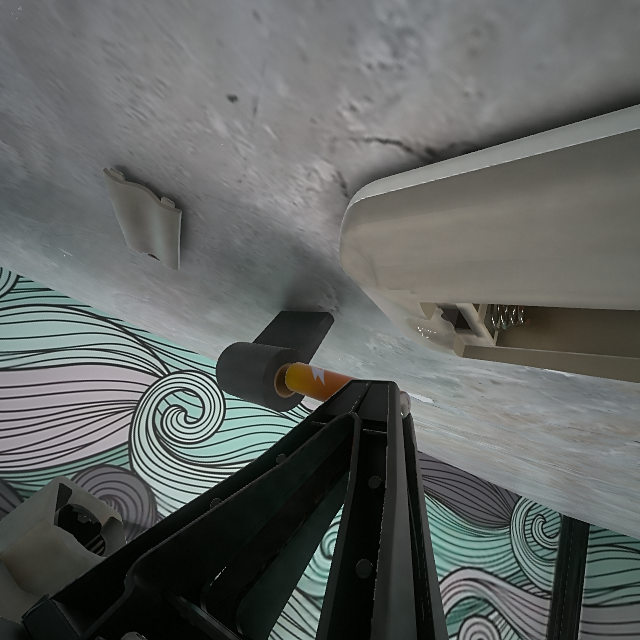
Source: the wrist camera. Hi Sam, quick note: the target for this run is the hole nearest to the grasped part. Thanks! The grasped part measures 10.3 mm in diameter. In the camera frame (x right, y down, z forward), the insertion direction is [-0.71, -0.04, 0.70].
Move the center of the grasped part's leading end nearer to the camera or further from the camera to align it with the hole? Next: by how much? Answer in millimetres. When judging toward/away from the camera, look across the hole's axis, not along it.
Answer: 2.7 mm further
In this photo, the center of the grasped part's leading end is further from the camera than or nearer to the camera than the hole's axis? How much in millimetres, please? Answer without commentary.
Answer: 2.7 mm nearer
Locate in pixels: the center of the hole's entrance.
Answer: (287, 380)
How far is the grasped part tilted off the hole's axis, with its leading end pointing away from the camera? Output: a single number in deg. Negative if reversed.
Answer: -2
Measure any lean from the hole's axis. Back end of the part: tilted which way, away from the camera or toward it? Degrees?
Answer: Away from the camera, 2°
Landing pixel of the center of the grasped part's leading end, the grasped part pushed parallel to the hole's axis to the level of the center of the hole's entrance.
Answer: (283, 373)
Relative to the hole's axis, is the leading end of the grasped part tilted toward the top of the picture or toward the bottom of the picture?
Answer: Up
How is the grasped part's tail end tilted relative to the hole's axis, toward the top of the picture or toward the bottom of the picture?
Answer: Down
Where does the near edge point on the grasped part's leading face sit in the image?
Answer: (284, 373)
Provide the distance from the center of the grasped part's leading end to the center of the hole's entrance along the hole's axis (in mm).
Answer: 6.1
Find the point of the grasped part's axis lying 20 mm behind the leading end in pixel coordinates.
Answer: (337, 389)
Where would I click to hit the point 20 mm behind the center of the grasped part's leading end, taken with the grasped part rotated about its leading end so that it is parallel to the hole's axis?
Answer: (336, 385)
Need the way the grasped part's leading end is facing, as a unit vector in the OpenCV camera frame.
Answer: [-0.72, -0.10, 0.69]
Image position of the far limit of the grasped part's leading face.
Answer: (304, 378)
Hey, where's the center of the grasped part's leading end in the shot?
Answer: (294, 376)
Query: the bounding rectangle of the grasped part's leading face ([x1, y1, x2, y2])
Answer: [283, 361, 305, 390]
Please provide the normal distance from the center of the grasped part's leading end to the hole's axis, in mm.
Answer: 3.4
